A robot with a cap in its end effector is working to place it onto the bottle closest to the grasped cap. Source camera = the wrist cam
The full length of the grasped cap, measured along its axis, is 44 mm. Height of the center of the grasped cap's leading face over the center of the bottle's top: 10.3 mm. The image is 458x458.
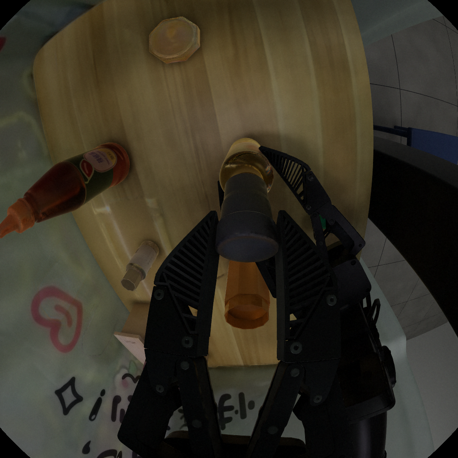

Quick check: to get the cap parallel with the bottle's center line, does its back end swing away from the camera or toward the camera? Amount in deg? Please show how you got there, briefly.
If it were straight, the cap would be seen about 19° from end-on
It's seen about 47° from end-on
Its back end leans 47 - 19 = 28° away from the camera, so its leading end points toward the camera
Final answer: toward, 28 degrees
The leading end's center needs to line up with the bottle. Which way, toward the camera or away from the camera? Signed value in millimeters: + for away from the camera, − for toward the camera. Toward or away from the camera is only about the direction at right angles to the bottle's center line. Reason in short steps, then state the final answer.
Leading end at (245, 187), bottle at (246, 189)
Gap along the axis ≈ 10.3 mm
Pushed straight on, it lands at (245, 183)
Its miss has a component of 6.2 px toward the camera
Scale that way ≈ 1.37 px/mm
Offset = 6.2 / 1.37 = 4.5 mm
Final answer: 4.5
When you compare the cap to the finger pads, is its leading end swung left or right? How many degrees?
left, 2 degrees
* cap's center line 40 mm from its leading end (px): (246, 243)
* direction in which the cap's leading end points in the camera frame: [0.04, -0.85, 0.53]
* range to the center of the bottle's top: 14.5 cm
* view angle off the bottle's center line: 20 degrees
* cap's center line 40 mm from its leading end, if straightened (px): (245, 216)
